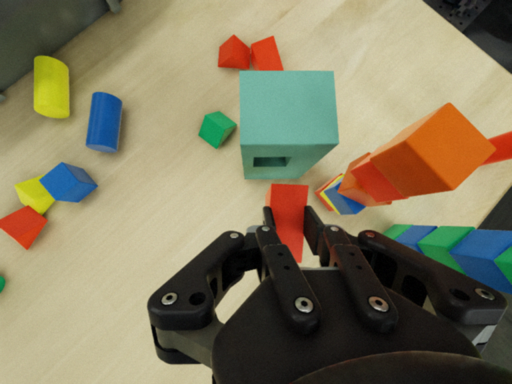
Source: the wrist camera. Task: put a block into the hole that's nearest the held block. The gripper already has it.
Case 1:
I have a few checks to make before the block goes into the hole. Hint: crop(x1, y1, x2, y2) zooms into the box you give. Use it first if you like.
crop(220, 140, 350, 270)
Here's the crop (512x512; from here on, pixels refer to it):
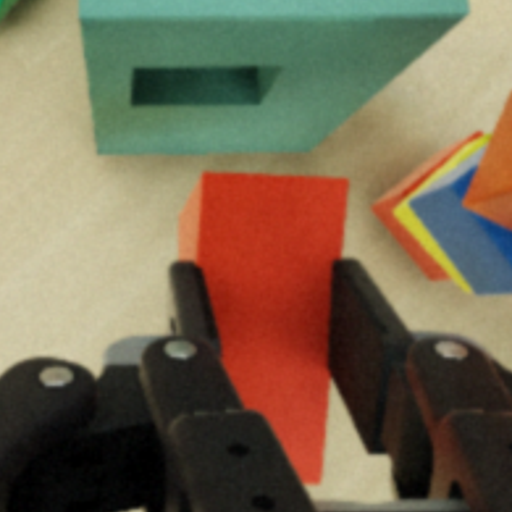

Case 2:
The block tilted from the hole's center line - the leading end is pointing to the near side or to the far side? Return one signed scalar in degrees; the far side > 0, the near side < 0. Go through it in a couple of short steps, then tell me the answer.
If it were straight, the block would be seen about 82° from end-on
It's seen about 71° from end-on
Its back end leans 82 - 71 = 11° to the near side, so its leading end points to the far side
Final answer: 11

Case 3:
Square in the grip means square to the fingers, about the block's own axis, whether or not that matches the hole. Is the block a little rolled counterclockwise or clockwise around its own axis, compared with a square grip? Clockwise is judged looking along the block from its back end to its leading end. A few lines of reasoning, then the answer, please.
Across its leading end, its midline runs from (189, 195) to (324, 201)
Square in the fingers, that would run from (188, 197) to (326, 199)
So it's rolled about 5° clockwise
Final answer: clockwise

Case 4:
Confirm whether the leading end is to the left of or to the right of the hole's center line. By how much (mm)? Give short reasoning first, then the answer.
Leading end at (257, 198), hole at (201, 87)
Gap along the axis ≈ 24.8 mm
Pushed straight in, it lands at (252, 84)
Its miss has a component of 51.4 px right
Scale that way ≈ 4.65 px/mm
Offset = 51.4 / 4.65 = 11.1 mm
Final answer: right, 11.1 mm

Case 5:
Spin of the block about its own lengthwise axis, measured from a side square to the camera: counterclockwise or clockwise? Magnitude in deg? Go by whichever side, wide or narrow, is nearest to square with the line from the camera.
clockwise, 16°

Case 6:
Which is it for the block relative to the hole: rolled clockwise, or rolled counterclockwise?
clockwise

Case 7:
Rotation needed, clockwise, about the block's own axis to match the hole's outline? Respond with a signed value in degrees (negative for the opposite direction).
-6
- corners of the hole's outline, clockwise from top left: (132, 67), (285, 66), (259, 104), (130, 106)
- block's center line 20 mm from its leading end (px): (261, 291)
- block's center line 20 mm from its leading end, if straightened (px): (261, 293)
